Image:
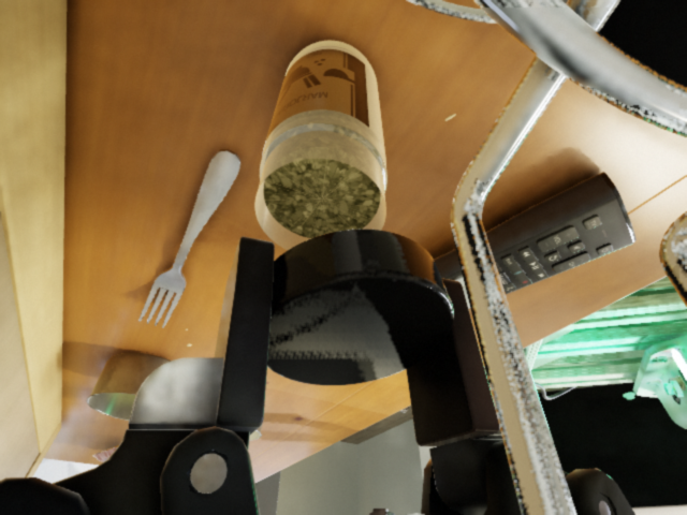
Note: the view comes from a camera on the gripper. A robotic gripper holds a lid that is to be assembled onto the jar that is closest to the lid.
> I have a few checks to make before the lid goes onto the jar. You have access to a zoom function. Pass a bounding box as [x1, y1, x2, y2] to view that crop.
[200, 70, 520, 390]
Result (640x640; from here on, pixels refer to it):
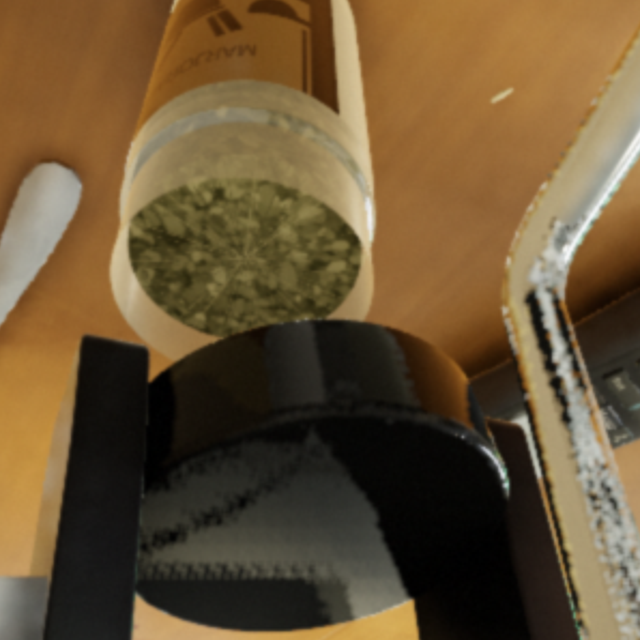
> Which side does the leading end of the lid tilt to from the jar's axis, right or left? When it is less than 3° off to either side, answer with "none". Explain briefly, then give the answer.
Leading end at [298, 454]
10 mm back along its center line: [310, 522]
If it were straight, that would be at [297, 525]
The difference has a component of 12.7 px right
At about 8.67 px/mm, that's 12.7 / 8.67 = 1.5 mm
Its back end leans asin(1.5 / 10) = 9° that way, so its leading end points left
=> Left
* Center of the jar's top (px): [245, 258]
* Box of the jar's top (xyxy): [127, 153, 362, 341]
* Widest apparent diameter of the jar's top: 235 px
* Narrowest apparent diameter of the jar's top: 184 px
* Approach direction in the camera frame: [0.01, -0.74, 0.67]
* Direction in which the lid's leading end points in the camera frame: [-0.14, -0.71, 0.69]
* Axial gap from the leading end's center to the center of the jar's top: 37.3 mm
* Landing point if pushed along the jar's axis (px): [298, 263]
